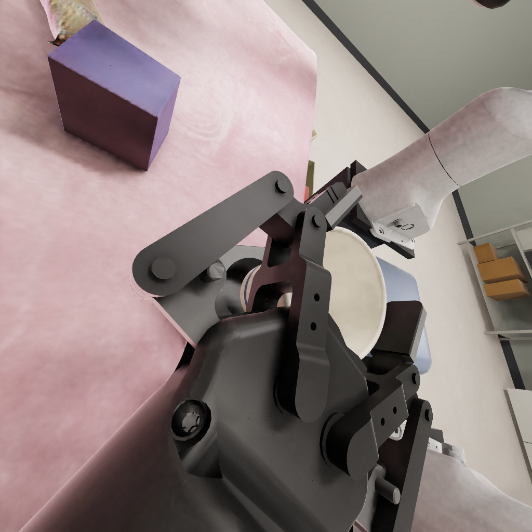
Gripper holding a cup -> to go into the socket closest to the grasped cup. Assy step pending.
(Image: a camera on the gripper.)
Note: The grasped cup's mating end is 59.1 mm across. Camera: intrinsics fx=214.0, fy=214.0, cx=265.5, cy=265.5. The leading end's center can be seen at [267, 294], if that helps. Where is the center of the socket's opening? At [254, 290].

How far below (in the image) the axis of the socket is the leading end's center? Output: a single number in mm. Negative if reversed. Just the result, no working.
7.7
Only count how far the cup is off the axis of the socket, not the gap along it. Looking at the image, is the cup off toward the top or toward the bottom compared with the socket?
It's off toward the bottom of the image.
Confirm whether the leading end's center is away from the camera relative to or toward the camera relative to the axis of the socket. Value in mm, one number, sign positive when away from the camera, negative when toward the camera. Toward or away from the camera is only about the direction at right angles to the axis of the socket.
3.2
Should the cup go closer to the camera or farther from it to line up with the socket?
Closer
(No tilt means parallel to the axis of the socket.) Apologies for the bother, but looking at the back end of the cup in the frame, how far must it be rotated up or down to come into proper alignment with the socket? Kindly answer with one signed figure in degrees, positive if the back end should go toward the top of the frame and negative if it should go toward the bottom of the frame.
+9.1°
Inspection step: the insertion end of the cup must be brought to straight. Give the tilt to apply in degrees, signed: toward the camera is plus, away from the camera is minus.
7.1°
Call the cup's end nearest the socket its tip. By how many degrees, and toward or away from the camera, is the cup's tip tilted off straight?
7.1 degrees, away from the camera.
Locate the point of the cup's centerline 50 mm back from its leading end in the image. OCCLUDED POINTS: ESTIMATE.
[303, 293]
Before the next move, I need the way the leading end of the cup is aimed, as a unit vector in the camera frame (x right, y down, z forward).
[-0.47, 0.12, 0.87]
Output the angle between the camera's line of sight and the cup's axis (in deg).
28.7°
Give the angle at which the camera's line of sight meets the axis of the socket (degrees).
31.2°
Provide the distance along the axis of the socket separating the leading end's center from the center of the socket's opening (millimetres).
12.1 mm
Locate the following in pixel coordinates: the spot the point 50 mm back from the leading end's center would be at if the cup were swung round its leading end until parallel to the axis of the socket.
[306, 279]
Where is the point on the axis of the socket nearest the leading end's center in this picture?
[261, 287]
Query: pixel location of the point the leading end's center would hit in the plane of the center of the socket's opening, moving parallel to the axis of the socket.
[260, 296]
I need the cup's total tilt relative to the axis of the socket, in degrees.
11.6°
